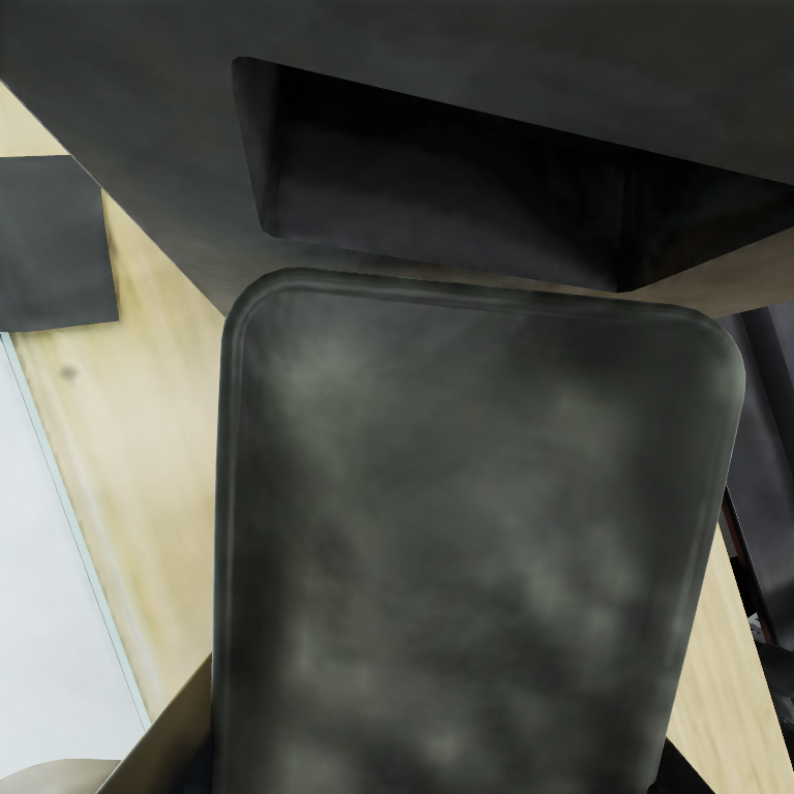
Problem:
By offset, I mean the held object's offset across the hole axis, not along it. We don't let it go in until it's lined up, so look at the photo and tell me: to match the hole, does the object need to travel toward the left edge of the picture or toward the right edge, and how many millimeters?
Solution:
Toward the right edge, 3 mm
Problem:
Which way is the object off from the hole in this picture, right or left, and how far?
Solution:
Left, 3 mm
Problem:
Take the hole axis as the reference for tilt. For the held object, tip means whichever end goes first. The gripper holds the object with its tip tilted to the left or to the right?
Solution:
The tip is tilted to the right.
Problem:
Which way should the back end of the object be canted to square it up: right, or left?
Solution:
It should be canted right.
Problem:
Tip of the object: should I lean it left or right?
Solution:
Left.
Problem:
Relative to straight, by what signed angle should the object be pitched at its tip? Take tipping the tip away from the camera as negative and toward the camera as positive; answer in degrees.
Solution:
-9°
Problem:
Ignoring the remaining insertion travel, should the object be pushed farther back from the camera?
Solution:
No.
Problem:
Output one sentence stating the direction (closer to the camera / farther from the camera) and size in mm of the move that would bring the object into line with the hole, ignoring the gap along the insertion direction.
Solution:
Move it 6 mm closer to the camera.
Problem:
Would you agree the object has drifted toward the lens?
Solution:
No
